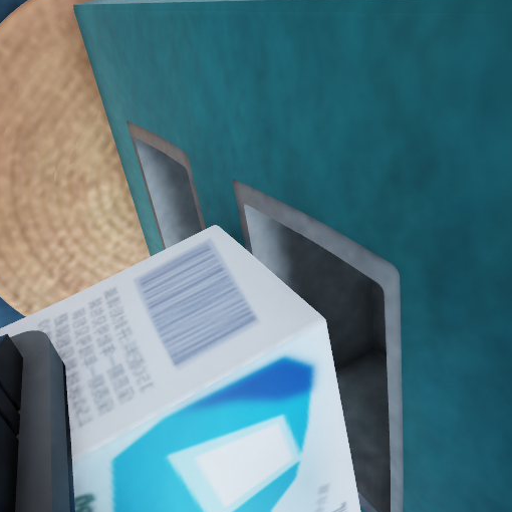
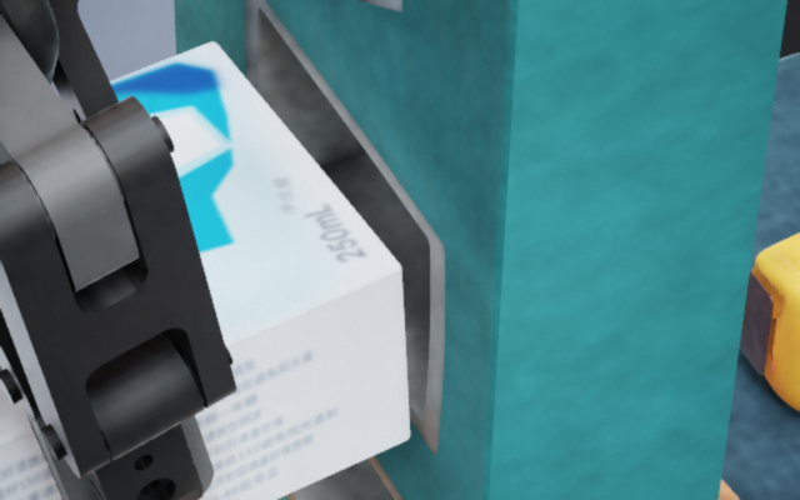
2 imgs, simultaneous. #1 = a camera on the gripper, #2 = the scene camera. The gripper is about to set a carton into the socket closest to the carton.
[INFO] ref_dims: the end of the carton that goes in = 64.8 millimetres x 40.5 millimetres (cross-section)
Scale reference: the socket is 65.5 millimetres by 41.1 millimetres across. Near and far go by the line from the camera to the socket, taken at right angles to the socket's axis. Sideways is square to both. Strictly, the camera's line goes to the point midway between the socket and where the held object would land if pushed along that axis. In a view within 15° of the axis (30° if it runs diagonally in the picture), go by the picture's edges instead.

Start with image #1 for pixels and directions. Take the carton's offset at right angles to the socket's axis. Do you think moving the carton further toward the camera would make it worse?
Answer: No
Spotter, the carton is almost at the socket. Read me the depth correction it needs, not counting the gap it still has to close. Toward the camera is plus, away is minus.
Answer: +2.3 mm
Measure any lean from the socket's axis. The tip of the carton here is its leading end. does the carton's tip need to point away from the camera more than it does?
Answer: yes
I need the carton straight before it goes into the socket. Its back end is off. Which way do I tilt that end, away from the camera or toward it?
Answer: Toward the camera.
